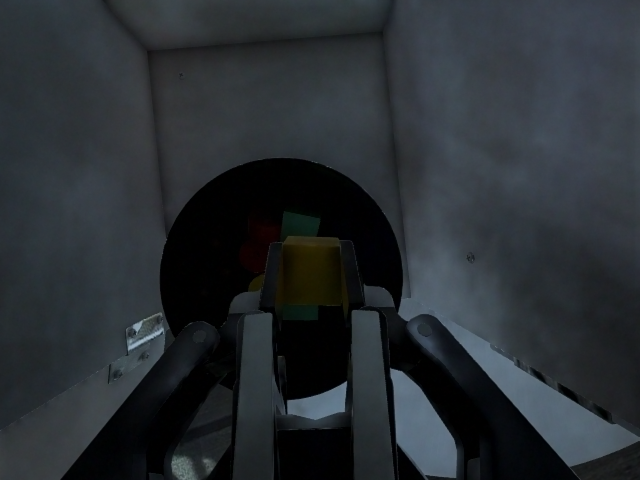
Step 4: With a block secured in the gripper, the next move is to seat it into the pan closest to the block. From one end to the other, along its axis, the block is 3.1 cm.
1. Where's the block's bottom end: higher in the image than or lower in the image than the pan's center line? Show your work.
Leading end at (312, 261), pan at (282, 278)
Gap along the axis ≈ 23.9 mm
Pushed straight in, it lands at (312, 259)
Its miss has a component of 19.4 px toward the top of the picture
Scale that way ≈ 1.4 px/mm
Offset = 19.4 / 1.4 = 13.9 mm
=> higher
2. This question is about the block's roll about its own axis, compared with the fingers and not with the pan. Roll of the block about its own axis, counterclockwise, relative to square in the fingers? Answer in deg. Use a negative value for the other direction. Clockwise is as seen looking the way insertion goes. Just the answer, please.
-4
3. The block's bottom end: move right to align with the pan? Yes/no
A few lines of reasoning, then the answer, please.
Leading end at (312, 261), pan at (282, 278)
Gap along the axis ≈ 23.9 mm
Pushed straight in, it lands at (312, 259)
Its miss has a component of 29.5 px right
Scale that way ≈ 1.4 px/mm
Offset = 29.5 / 1.4 = 21.1 mm
=> no
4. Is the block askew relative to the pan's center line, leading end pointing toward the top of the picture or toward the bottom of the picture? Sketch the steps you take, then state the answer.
Leading end at (312, 261)
30 mm back along its center line: (312, 275)
If it were straight, that would be at (312, 265)
The difference has a component of 9.5 px toward the bottom of the picture
At about 1.97 px/mm, that's 9.5 / 1.97 = 4.8 mm
Its tail end leans asin(4.8 / 30) = 9° that way, so its leading end points toward the top of the picture
=> up
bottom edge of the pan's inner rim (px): (282, 398)
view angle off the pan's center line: 10 deg
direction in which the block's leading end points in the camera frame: [-0.03, -0.15, 0.99]
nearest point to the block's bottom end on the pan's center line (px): (278, 283)
